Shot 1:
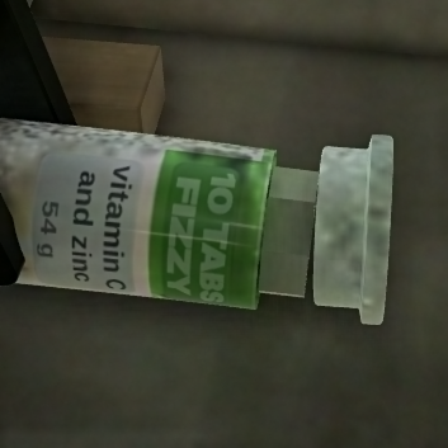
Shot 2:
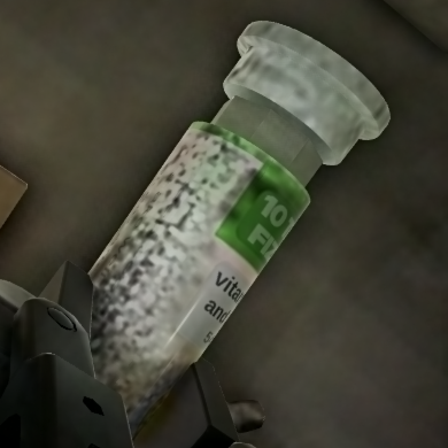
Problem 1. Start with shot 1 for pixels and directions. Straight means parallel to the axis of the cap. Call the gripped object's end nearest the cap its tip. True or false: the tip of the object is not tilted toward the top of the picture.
True

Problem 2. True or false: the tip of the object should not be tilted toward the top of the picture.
False

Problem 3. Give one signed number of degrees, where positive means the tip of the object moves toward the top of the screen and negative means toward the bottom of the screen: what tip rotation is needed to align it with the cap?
3.8

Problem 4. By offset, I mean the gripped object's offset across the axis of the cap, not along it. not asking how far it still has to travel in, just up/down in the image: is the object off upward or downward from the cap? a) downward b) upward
a

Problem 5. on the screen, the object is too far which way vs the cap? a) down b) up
a

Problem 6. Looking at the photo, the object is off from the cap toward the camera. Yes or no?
No

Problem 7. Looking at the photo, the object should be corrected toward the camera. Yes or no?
Yes

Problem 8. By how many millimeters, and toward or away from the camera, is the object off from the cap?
1.3 mm away from the camera.

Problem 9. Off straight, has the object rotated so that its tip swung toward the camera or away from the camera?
Away from the camera

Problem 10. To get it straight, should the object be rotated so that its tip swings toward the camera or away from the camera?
Toward the camera
